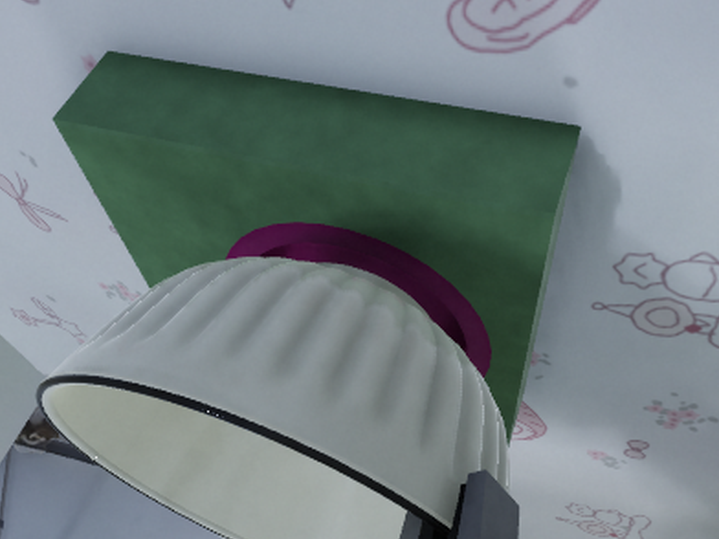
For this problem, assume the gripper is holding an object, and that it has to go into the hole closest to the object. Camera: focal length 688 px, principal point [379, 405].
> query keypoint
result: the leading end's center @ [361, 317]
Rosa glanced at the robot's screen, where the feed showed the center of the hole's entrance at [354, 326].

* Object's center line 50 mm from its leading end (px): [288, 471]
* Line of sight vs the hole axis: 58.6°
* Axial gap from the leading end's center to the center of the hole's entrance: 16.5 mm
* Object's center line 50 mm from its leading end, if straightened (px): [295, 471]
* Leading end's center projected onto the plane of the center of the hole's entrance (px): [380, 274]
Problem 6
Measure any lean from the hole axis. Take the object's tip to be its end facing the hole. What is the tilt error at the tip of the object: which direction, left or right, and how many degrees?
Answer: Right, 1.7°
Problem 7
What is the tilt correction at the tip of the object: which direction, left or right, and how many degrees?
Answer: Left, 1.7°
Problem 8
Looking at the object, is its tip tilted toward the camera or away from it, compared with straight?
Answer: toward
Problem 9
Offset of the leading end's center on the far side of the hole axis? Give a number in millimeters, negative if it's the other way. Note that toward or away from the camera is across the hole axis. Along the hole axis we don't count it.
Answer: -32.9
